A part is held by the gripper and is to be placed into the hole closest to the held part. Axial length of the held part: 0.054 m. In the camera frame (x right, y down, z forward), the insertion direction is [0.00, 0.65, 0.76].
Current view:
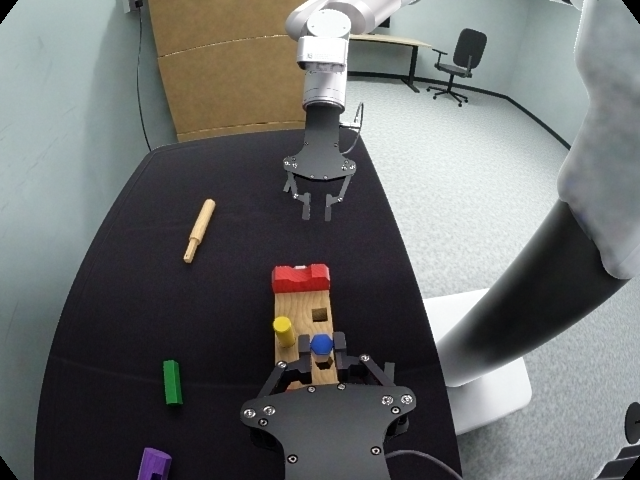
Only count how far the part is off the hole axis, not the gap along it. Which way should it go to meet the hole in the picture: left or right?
Right
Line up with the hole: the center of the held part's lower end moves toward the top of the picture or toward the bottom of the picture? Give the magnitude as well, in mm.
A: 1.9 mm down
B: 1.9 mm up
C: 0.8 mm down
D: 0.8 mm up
A
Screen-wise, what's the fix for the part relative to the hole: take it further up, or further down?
Take it further down on the screen.
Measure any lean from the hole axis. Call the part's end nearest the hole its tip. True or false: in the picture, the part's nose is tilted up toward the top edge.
True
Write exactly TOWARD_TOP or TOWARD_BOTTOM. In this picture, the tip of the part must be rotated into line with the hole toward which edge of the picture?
TOWARD_BOTTOM
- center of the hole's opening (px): (324, 361)
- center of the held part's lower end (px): (321, 354)
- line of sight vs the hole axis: 15°
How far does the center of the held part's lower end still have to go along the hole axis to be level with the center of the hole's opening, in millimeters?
Hard to tell from nearly end-on: roughly 0 to 24 mm. A side view would settle it.
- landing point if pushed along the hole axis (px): (320, 359)
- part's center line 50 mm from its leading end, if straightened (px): (321, 334)
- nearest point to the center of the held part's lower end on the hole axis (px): (324, 356)
